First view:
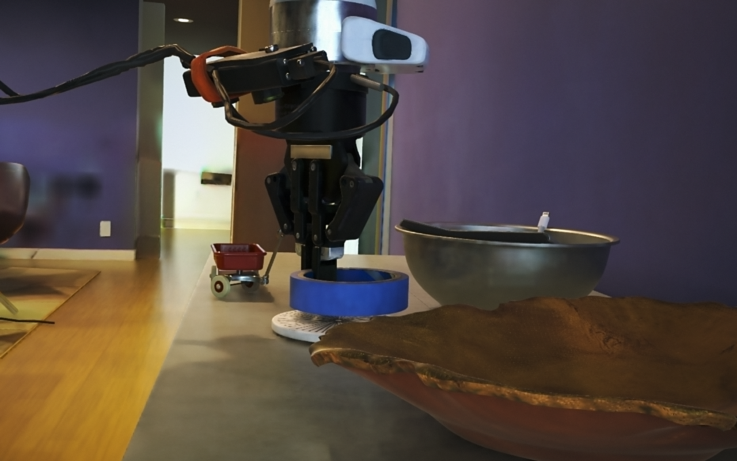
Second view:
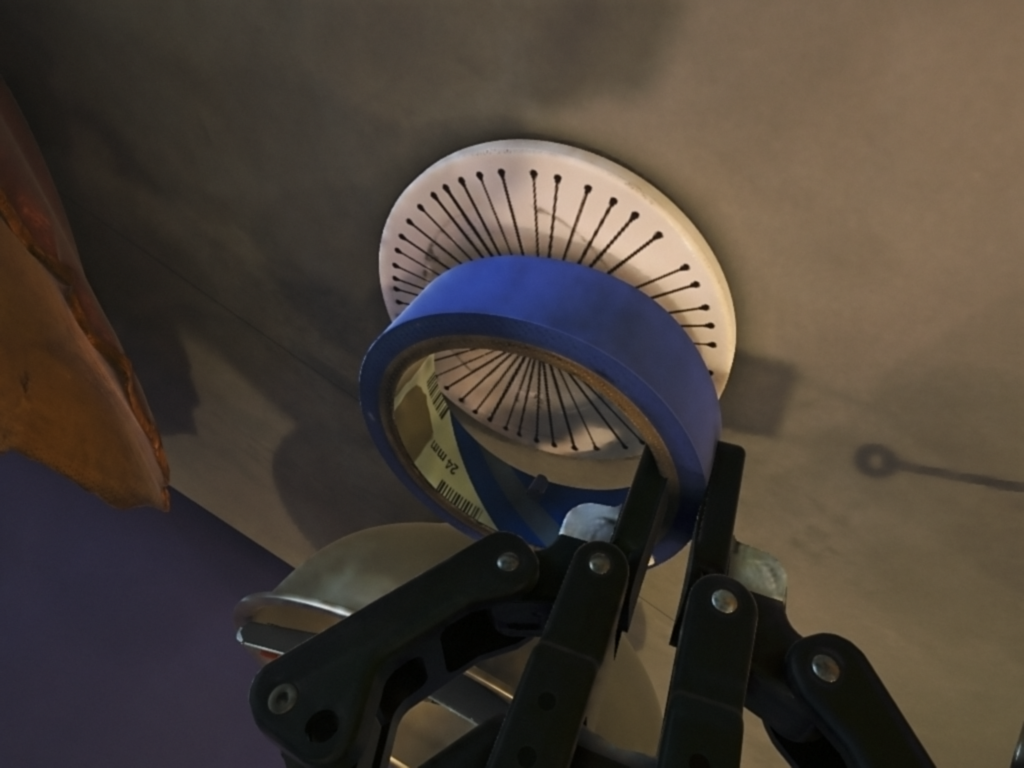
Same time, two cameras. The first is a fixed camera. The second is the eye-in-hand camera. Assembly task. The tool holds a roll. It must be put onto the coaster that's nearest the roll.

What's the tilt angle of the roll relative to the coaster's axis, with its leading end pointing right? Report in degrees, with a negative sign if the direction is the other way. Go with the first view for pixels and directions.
1.7

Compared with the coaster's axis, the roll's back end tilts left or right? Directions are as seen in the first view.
Left

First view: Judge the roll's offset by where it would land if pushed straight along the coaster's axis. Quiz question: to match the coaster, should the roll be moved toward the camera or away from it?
Toward it

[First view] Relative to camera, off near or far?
Far

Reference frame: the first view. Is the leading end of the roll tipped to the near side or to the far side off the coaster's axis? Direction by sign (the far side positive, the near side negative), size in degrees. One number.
0.1

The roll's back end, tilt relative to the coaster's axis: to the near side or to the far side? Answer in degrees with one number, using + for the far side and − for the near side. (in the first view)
-0.1
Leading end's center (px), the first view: (349,304)
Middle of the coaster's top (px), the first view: (338,320)
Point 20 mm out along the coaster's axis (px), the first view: (339,295)
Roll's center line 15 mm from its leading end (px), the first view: (349,286)
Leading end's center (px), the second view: (550,401)
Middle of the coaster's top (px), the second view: (538,332)
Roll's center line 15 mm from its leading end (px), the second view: (531,437)
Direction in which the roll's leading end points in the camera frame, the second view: [0.38, -0.63, 0.67]
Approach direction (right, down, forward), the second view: [0.40, -0.65, 0.65]
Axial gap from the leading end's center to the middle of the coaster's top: 10 mm
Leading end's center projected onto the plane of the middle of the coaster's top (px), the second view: (562,379)
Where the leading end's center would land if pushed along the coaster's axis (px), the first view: (348,317)
